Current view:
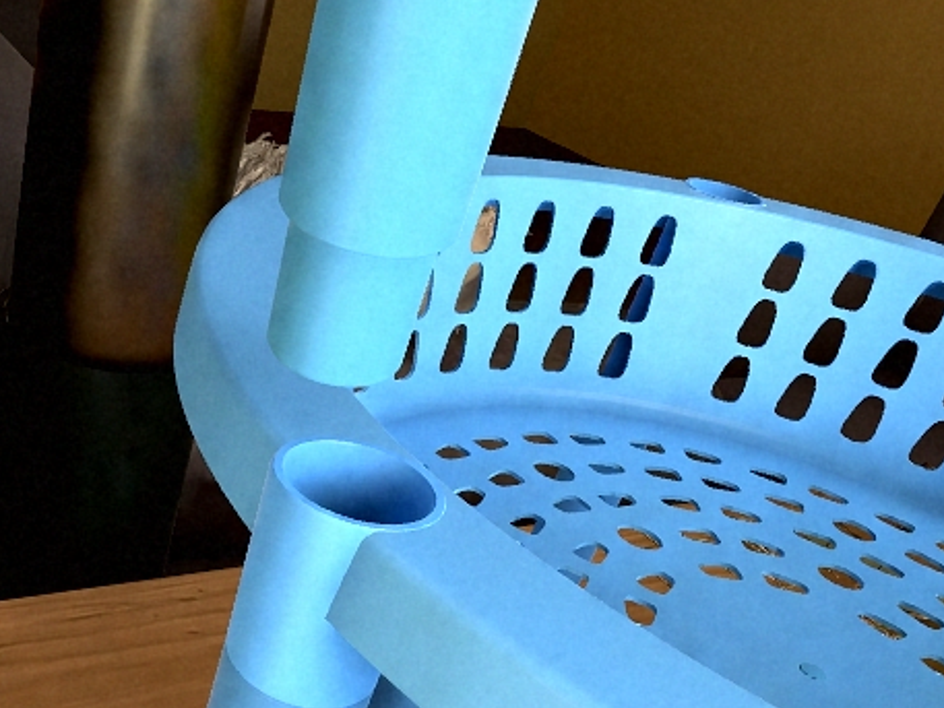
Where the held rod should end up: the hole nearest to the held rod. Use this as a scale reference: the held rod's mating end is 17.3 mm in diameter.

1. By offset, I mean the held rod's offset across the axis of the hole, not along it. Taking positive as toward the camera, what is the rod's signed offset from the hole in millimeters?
-7 mm
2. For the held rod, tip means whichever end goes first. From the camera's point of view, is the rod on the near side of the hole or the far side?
The far side.
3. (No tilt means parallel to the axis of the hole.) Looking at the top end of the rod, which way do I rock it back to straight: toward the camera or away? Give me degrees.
Away from the camera, 8.6°
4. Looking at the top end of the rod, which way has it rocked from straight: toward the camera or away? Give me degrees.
Toward the camera, 8.6°
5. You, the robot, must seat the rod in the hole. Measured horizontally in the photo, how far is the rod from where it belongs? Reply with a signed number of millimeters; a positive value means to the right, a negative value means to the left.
-8 mm
